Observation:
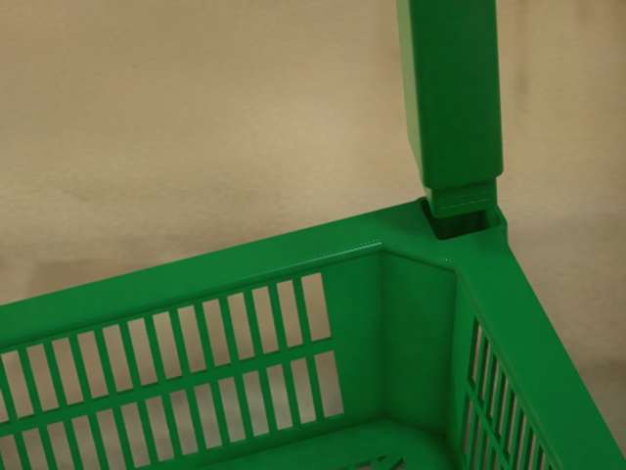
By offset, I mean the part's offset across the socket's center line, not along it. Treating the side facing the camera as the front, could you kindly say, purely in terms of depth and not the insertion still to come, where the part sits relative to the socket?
In front of it
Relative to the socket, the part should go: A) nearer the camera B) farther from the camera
B
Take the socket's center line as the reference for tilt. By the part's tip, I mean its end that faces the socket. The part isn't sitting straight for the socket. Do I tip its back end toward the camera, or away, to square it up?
Away
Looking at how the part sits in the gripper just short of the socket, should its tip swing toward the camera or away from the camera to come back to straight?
Its tip should swing 4° toward the camera.
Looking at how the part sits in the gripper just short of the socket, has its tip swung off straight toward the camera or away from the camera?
Its tip has swung 4° away from the camera.
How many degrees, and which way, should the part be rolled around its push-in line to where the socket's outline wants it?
5° counterclockwise.
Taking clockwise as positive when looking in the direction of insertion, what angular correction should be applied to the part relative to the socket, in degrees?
-5°
